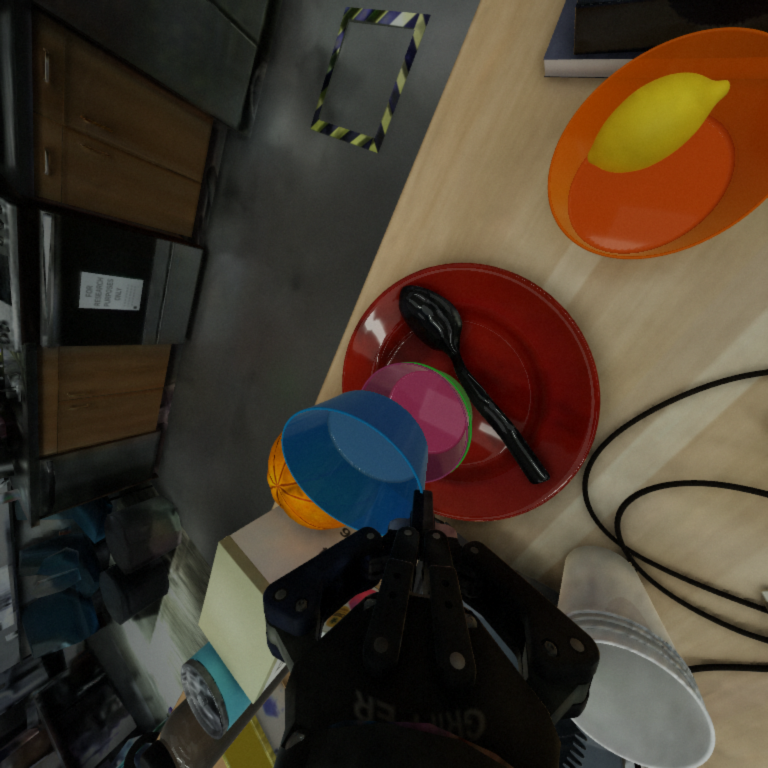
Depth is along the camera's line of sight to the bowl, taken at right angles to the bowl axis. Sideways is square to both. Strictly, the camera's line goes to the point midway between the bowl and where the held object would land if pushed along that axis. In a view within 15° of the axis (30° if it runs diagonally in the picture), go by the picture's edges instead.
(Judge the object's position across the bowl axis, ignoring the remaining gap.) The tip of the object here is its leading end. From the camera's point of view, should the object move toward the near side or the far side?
Toward the near side.

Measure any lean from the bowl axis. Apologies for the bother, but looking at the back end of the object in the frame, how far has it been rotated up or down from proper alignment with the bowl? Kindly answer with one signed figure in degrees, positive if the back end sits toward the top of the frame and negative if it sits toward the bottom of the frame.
-17°

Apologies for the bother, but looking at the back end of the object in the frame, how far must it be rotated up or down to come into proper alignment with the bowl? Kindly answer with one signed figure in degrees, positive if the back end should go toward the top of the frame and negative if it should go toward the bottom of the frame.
+17°

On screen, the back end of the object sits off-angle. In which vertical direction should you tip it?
Up
